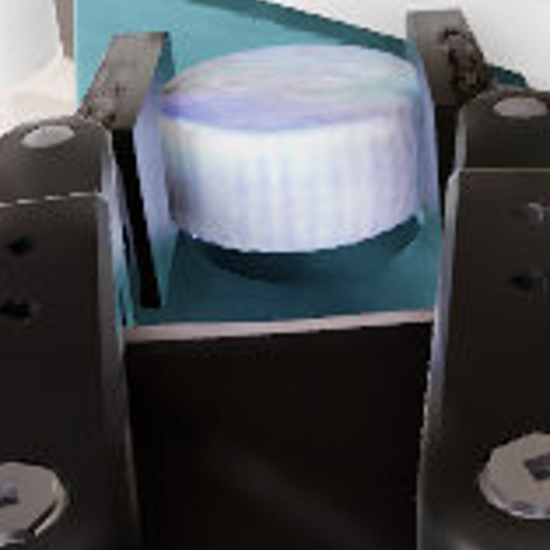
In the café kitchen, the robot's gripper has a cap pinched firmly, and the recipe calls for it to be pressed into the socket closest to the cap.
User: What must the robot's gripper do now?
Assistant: Swing the cap's tail end 3° to the right and 15° nearer to the camera, pivoting on its leading end. Move the cap 10 mm further from the camera. Then guide it straight in.
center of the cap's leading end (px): (298, 190)
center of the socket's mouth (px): (300, 195)
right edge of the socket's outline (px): (427, 192)
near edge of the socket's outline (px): (302, 285)
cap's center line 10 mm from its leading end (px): (291, 115)
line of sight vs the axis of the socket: 50°
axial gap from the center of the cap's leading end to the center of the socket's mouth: 9 mm
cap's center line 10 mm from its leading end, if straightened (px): (296, 125)
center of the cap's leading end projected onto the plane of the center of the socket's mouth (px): (299, 246)
